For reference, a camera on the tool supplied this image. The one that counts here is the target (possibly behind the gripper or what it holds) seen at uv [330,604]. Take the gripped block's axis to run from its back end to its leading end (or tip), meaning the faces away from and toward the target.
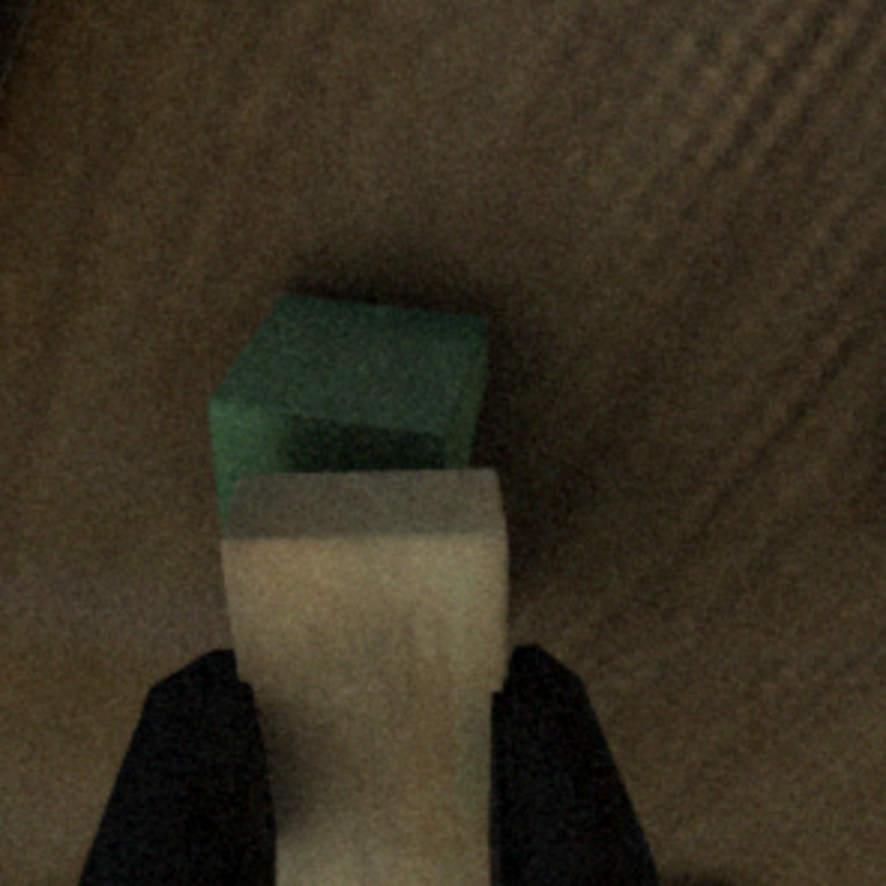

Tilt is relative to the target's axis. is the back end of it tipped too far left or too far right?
right
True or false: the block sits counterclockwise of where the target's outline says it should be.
True.
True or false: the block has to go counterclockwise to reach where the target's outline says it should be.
False.
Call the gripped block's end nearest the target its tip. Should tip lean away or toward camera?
toward
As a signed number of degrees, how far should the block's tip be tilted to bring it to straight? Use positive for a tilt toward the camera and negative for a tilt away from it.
+12°
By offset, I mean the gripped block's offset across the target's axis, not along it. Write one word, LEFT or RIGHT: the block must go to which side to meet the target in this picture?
LEFT
